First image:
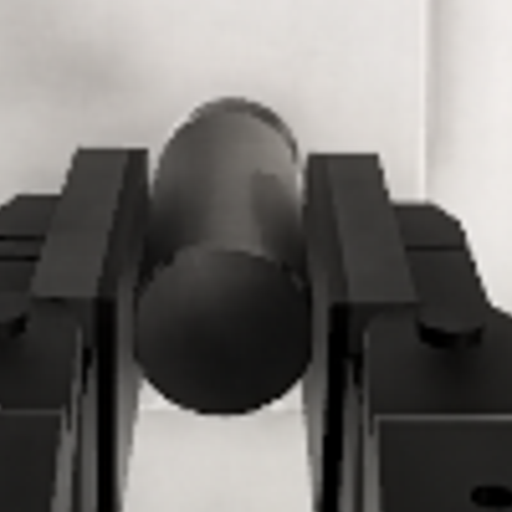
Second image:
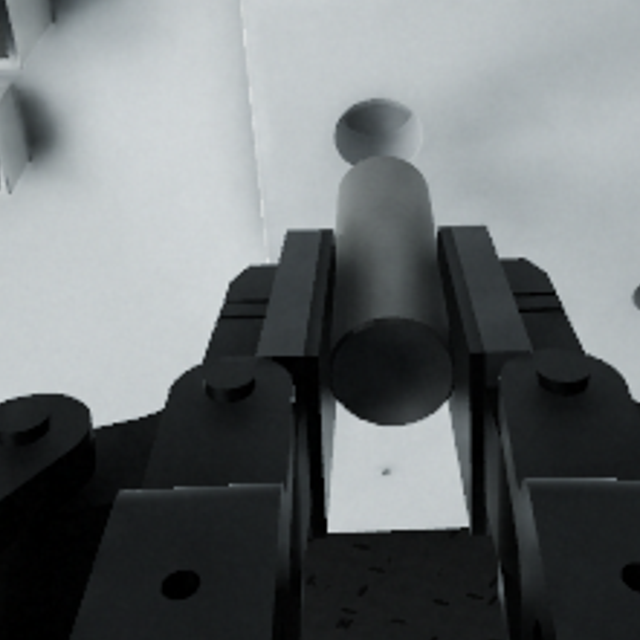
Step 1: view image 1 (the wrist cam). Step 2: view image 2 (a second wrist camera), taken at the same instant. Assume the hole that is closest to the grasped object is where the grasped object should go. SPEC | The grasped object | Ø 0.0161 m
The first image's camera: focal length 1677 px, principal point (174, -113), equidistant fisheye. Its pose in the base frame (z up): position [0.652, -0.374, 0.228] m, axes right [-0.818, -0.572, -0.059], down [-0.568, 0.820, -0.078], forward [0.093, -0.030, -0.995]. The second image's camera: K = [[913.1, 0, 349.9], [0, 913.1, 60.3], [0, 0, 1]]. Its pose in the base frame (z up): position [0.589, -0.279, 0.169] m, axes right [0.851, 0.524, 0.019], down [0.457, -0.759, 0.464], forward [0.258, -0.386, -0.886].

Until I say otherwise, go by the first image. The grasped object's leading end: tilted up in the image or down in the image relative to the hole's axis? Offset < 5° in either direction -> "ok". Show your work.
Leading end at (226, 179)
30 mm back along its center line: (224, 262)
If it were straight, that would be at (217, 209)
The difference has a component of 53.0 px down in the image
At about 10.35 px/mm, that's 53.0 / 10.35 = 5.1 mm
Its tail end leans asin(5.1 / 30) = 10° that way, so its leading end points up in the image
Answer: Up
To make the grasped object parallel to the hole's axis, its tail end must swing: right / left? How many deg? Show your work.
Leading end at (226, 179)
30 mm back along its center line: (224, 262)
If it were straight, that would be at (217, 209)
The difference has a component of 6.7 px right
At about 10.5 px/mm, that's 6.7 / 10.5 = 0.6 mm
Its tail end leans asin(0.6 / 30) = 1° that way, so its leading end points left
Answer: Left, 1°
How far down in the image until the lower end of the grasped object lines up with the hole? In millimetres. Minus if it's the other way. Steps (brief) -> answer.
Leading end at (226, 179), hole at (230, 165)
Gap along the axis ≈ 19.3 mm
Pushed straight in, it lands at (231, 164)
Its miss has a component of 1.2 px up in the image
Scale that way ≈ 7.98 px/mm
Offset = 1.2 / 7.98 = 0.2 mm
Answer: 0.2
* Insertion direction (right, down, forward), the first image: [0.06, 0.08, 1.00]
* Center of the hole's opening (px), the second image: (378, 136)
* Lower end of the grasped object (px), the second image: (383, 196)
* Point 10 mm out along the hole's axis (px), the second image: (380, 165)
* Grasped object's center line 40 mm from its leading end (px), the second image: (390, 331)
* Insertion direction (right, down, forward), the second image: [-0.02, -0.46, 0.89]
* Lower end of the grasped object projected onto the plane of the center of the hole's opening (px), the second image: (378, 137)
